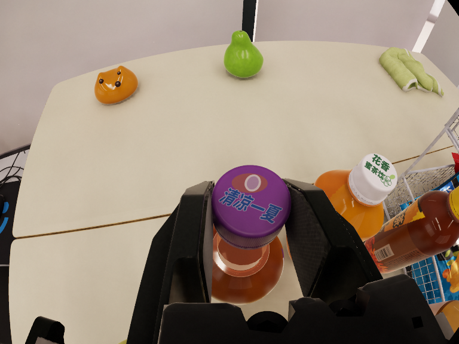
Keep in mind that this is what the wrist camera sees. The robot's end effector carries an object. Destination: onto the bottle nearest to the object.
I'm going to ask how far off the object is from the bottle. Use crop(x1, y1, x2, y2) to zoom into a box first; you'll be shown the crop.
crop(200, 170, 330, 300)
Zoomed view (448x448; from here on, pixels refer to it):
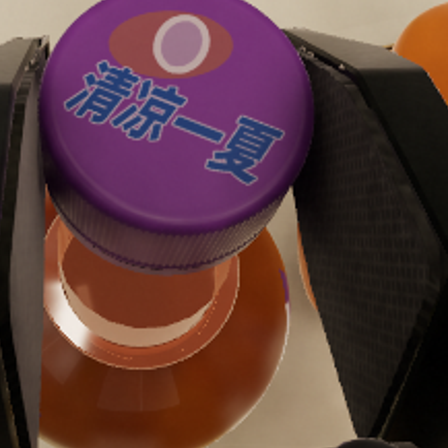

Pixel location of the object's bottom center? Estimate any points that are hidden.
(164, 158)

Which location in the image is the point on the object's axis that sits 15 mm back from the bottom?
(176, 107)

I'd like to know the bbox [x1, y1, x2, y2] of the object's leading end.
[44, 53, 283, 275]

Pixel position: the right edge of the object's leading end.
(282, 180)

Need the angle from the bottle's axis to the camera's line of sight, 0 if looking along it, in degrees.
16°

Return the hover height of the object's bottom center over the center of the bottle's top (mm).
16 mm

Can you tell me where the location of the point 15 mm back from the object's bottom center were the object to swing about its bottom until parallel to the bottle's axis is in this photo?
(174, 106)

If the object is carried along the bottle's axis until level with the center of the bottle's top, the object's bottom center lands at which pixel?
(156, 201)

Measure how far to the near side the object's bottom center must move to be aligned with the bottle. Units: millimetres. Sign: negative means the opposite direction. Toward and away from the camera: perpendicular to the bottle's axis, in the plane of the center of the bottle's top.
6

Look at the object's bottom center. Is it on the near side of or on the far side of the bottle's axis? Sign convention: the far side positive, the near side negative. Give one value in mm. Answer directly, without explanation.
6

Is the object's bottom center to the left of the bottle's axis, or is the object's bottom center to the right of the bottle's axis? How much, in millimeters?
0 mm

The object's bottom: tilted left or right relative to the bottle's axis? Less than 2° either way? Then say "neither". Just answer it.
neither

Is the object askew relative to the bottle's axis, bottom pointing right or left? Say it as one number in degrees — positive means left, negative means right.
1

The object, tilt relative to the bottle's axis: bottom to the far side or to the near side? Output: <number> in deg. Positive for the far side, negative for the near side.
0

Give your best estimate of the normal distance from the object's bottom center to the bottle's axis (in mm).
6 mm
